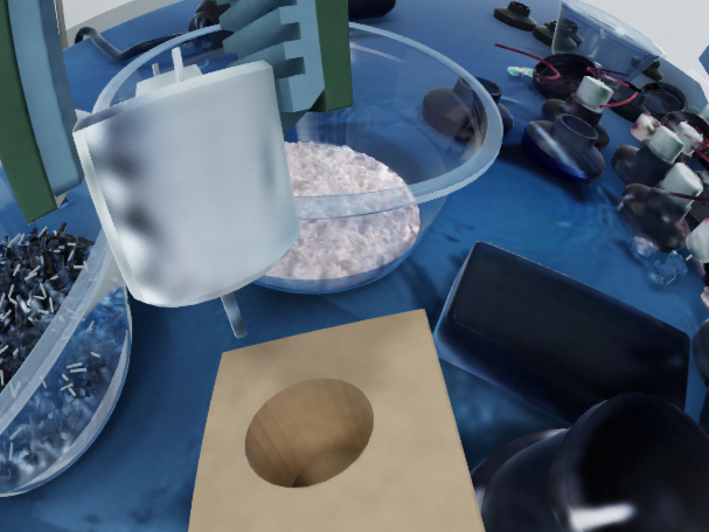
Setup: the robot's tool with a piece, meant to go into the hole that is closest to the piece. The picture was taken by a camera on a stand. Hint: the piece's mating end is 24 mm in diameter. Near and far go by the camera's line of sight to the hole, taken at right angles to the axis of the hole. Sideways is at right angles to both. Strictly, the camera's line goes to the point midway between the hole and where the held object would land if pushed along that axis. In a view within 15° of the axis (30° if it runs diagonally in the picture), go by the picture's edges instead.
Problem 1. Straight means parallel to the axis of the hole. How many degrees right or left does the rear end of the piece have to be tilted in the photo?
4° left.
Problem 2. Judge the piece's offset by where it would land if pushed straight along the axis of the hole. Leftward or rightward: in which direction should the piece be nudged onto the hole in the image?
Rightward
